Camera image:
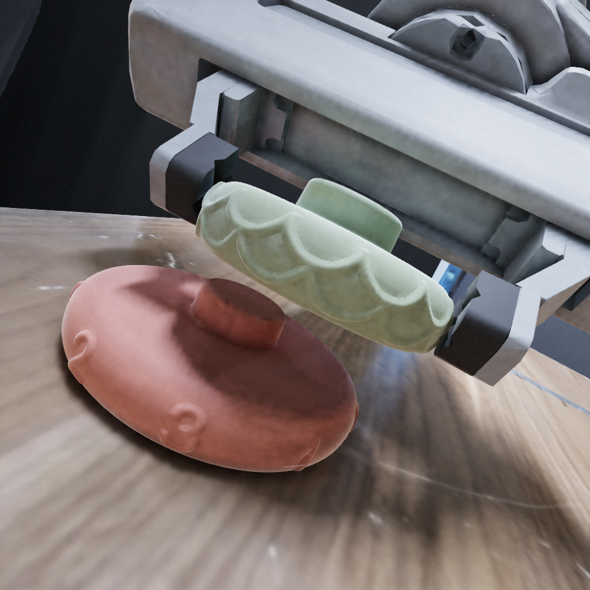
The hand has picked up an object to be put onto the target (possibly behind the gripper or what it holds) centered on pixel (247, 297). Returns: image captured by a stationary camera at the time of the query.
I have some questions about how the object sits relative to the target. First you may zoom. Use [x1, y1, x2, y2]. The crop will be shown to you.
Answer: [150, 130, 500, 480]
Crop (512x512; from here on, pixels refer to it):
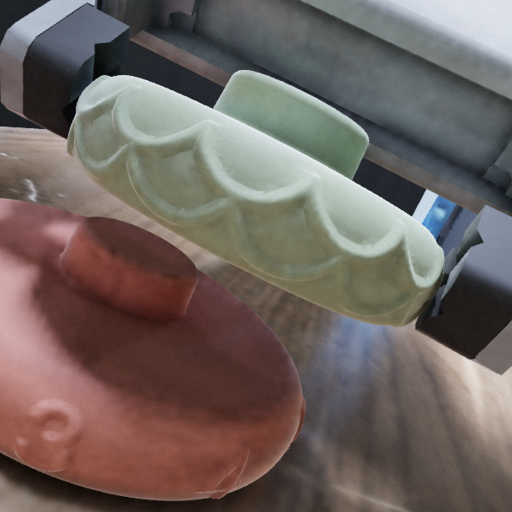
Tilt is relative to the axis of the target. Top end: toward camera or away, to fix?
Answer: toward
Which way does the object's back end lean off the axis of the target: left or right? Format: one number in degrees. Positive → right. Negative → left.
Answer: 1.0
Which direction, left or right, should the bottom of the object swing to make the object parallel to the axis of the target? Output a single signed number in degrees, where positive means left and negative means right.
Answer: -1.0
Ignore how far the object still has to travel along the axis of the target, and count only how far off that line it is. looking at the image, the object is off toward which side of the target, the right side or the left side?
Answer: the right side
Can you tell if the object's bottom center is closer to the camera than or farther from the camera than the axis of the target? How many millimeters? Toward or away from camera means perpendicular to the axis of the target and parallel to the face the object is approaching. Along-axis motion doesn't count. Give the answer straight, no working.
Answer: 12 mm closer
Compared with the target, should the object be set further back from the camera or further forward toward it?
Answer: Further back
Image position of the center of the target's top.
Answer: (142, 245)
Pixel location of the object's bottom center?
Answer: (230, 243)
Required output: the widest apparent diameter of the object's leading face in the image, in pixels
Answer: 368
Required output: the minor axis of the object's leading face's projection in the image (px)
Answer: 34
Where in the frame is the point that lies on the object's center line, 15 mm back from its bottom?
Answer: (271, 165)
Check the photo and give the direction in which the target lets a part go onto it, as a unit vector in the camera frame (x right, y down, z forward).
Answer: [-0.44, 0.87, 0.24]
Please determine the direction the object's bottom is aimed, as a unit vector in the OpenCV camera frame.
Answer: [-0.46, 0.88, 0.10]
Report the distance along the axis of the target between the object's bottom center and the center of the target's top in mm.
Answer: 11 mm
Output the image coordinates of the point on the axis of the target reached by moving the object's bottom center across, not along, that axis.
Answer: (166, 194)
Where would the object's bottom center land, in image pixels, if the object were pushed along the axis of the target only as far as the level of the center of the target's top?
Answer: (203, 297)
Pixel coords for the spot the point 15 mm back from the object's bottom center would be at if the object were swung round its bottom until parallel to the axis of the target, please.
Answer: (270, 165)
